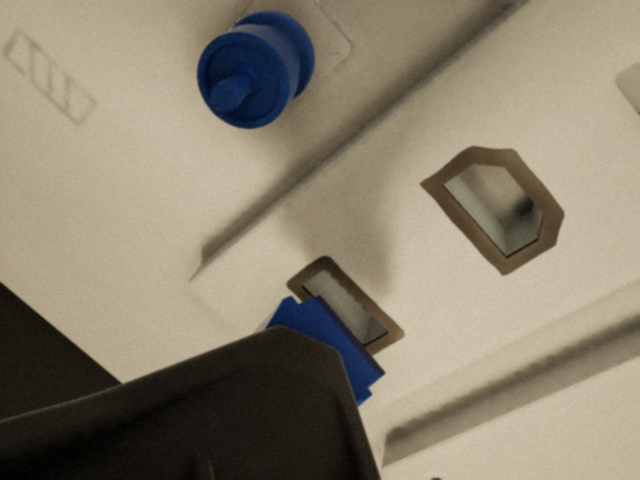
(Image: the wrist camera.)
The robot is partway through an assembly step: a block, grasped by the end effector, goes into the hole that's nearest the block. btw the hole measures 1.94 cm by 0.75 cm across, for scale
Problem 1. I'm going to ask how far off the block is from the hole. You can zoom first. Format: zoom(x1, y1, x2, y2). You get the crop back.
zoom(250, 210, 480, 440)
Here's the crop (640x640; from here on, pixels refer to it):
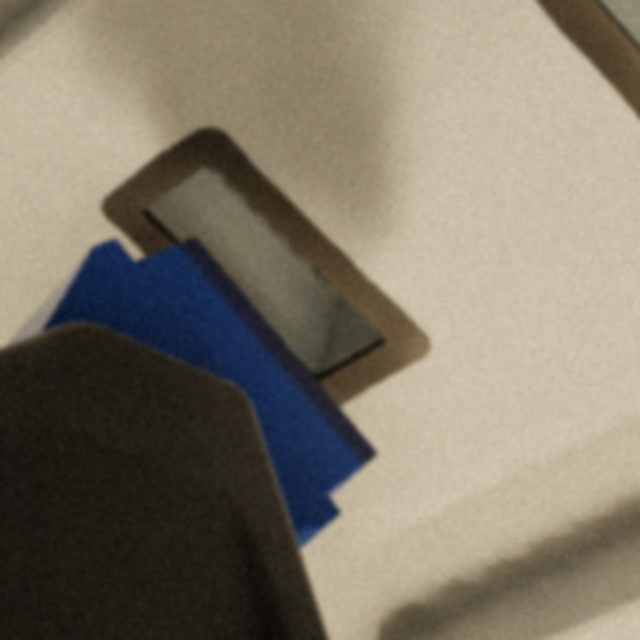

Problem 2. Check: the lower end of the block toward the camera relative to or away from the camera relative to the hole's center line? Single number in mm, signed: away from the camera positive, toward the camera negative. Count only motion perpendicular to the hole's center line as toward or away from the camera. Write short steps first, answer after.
Leading end at (255, 372), hole at (264, 277)
Gap along the axis ≈ 12.7 mm
Pushed straight in, it lands at (288, 257)
Its miss has a component of 25.3 px toward the camera
Scale that way ≈ 10.83 px/mm
Offset = 25.3 / 10.83 = 2.3 mm
Final answer: -2.3

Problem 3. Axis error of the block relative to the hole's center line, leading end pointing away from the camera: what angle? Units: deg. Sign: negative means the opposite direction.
16

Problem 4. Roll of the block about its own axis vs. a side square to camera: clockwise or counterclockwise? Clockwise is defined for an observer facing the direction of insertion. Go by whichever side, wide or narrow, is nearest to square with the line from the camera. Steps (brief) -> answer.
Across its leading end, its midline runs from (167, 266) to (346, 482)
Square to the camera, that would run from (184, 251) to (327, 496)
So it's rolled about 11° counterclockwise
Final answer: counterclockwise

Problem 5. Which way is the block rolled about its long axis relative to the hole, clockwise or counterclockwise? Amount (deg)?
11° counterclockwise

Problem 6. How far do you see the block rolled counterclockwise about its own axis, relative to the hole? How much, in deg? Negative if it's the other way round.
11

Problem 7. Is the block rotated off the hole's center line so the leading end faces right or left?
right

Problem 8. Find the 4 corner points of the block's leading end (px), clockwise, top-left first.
(195, 235), (379, 454), (315, 510), (139, 295)

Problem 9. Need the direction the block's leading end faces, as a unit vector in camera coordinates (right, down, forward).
[0.51, -0.13, 0.85]
